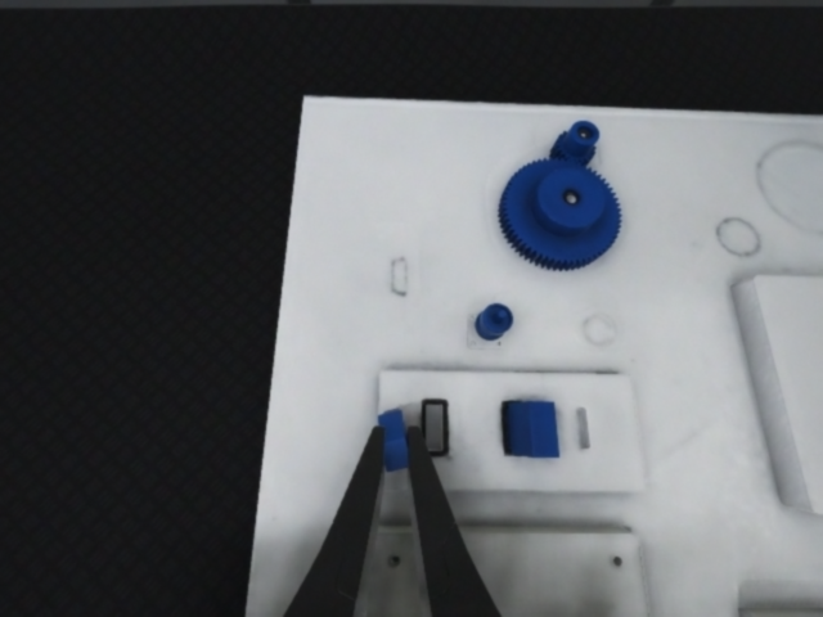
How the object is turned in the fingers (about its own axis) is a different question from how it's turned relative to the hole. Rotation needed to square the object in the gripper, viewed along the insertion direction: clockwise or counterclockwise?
Clockwise
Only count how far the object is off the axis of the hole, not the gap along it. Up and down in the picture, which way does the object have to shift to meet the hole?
Up
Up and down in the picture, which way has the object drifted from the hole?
Down
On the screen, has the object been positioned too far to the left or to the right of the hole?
It has been positioned too far to the left.
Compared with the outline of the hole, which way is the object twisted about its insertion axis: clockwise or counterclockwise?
It's twisted counterclockwise.
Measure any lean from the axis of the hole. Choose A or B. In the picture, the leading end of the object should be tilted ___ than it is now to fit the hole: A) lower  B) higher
A
